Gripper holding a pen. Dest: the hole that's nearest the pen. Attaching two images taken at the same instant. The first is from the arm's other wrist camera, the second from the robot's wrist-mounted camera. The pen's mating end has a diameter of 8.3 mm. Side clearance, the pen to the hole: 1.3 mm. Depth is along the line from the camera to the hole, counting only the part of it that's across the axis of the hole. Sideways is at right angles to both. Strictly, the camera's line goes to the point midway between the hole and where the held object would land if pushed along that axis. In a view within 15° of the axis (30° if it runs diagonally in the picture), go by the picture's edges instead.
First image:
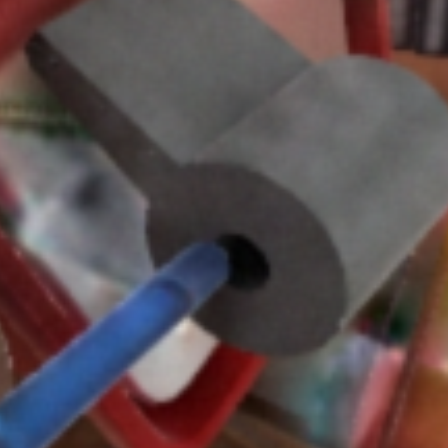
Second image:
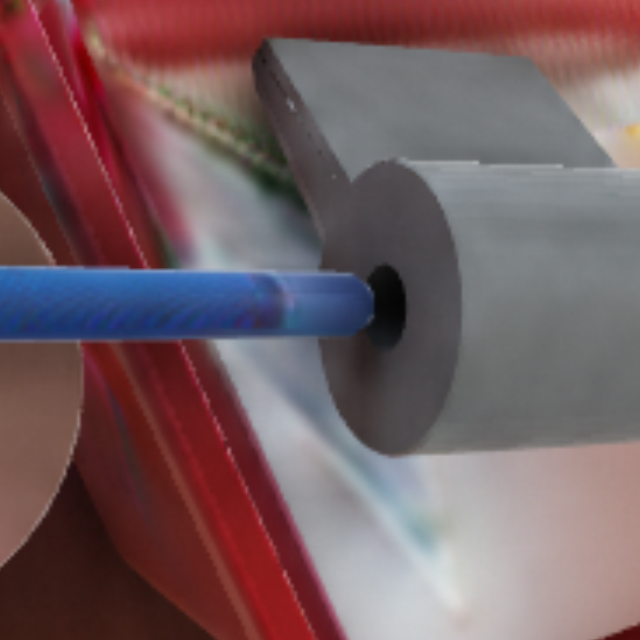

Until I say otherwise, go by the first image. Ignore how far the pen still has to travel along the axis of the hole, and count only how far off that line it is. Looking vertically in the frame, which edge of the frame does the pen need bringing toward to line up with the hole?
The bottom edge
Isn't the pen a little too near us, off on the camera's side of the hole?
No
